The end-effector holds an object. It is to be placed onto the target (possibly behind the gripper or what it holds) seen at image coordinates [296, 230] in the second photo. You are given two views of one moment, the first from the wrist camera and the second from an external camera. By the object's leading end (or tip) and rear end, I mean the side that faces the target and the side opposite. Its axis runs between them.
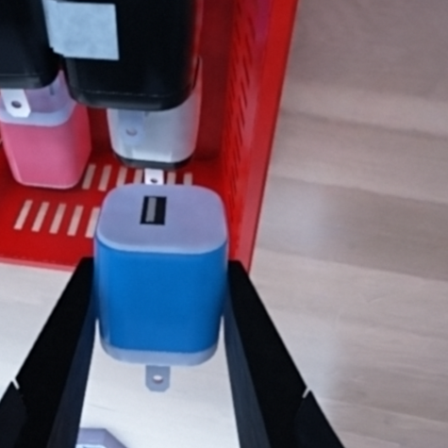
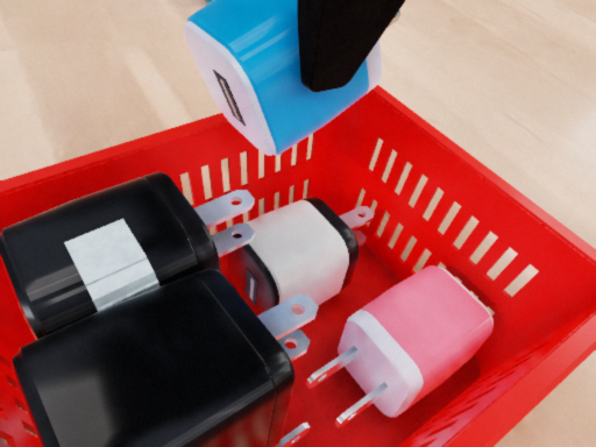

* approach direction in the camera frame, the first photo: [0.18, -0.70, 0.69]
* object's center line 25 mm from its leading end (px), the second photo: (276, 19)
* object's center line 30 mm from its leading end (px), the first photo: (158, 311)

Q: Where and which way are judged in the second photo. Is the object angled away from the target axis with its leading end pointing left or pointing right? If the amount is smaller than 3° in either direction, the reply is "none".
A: right

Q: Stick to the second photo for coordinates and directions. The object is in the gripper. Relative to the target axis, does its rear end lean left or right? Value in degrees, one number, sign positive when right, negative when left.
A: -17.2

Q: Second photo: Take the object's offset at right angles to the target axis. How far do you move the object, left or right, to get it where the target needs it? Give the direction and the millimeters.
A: 4 mm right

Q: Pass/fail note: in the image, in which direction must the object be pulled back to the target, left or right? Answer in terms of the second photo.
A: Right
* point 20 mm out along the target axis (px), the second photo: (304, 181)
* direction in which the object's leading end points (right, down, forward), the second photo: [0.20, 0.59, 0.78]

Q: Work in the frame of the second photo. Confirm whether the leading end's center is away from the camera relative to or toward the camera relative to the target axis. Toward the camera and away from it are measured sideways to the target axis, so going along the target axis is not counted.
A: away

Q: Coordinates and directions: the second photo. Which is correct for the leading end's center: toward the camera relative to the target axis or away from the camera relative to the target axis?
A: away
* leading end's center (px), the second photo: (299, 107)
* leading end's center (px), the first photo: (163, 235)
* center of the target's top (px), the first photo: (148, 136)
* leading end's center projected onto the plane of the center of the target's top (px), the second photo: (287, 204)
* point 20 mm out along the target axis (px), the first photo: (136, 180)
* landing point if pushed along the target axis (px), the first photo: (180, 147)

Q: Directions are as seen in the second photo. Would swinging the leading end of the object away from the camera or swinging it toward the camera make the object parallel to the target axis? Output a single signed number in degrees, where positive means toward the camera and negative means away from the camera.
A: 7.0

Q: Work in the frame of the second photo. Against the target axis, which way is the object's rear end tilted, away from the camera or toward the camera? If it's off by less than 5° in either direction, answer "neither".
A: toward
